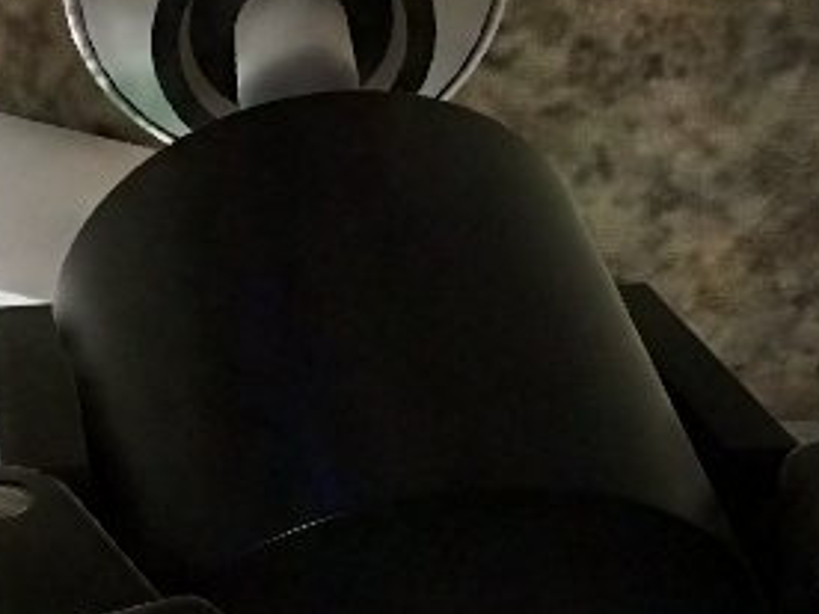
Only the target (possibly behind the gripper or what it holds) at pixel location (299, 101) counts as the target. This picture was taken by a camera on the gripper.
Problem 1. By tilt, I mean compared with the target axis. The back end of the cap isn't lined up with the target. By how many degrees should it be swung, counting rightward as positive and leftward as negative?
-6°
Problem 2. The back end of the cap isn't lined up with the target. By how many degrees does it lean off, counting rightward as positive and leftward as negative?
+6°
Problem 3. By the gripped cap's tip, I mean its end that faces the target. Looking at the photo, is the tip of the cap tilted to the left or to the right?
To the left.
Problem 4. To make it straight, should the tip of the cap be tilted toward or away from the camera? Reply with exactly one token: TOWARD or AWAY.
AWAY
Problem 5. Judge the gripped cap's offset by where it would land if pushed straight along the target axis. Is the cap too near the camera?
No
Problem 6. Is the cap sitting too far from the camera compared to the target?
Yes
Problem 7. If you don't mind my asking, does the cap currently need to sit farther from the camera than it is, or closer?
closer
